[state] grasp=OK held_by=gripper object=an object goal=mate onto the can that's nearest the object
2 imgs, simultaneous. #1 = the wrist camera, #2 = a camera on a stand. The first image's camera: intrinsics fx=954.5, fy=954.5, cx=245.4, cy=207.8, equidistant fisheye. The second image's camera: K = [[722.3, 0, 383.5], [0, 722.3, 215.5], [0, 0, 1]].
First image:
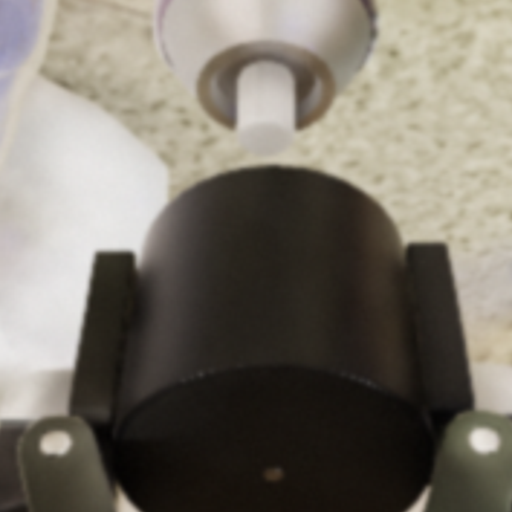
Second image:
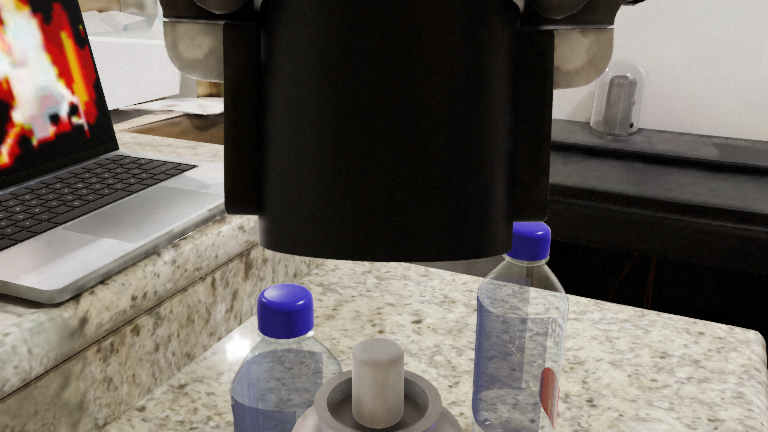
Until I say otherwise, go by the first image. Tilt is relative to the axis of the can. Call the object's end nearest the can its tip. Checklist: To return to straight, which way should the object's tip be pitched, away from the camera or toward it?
The tip should be pitched 15° toward the camera.
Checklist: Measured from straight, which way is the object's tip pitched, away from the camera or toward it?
The tip is pitched 15° away from the camera.
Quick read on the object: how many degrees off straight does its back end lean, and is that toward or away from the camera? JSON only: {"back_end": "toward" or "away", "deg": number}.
{"back_end": "toward", "deg": 15}
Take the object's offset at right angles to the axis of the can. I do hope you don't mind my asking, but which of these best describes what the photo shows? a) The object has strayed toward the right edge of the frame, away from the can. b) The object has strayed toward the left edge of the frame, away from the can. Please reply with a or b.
a
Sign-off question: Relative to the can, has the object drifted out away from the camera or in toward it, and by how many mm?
Out away from the camera, 6.1 mm
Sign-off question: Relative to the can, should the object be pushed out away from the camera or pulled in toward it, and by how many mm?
In toward the camera, 6.1 mm
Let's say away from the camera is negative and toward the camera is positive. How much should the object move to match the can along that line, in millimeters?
+6.1 mm
